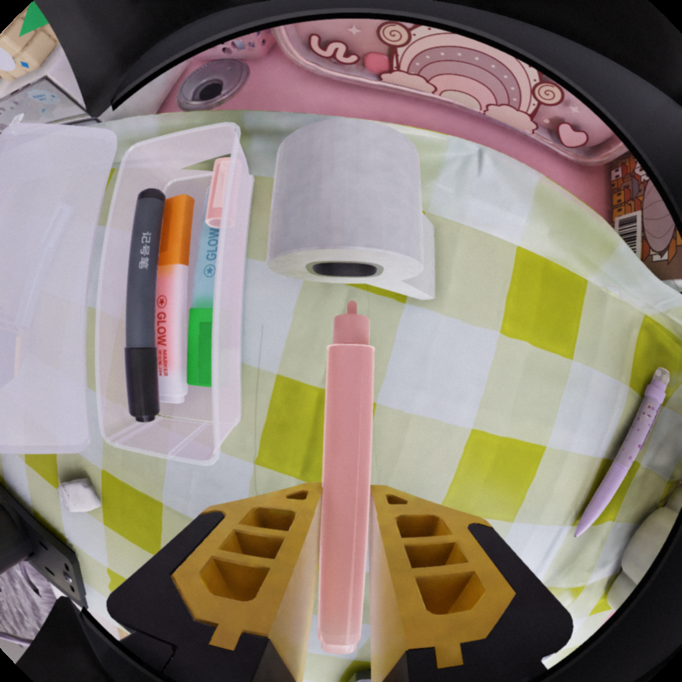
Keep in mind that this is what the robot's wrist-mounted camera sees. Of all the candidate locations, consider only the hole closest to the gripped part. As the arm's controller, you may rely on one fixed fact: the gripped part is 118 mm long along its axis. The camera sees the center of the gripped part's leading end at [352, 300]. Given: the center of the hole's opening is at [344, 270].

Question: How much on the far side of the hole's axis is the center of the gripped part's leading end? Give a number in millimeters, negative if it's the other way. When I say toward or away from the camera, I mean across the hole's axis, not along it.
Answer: +4
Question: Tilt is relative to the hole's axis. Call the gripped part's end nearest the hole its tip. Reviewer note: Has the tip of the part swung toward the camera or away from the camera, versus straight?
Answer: The tip has swung 15° away from the camera.
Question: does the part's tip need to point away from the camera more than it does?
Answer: no
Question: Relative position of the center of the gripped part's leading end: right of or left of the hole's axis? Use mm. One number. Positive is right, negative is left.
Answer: +3
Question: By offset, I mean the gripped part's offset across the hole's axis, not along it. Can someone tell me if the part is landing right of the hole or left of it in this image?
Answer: It's landing right of it.
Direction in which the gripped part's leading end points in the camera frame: [0.04, -0.97, 0.25]
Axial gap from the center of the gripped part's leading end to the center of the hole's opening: 9 mm
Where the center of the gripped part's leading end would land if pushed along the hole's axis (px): [352, 273]
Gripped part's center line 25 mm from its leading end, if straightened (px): [349, 379]
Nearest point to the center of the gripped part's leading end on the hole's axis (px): [343, 299]
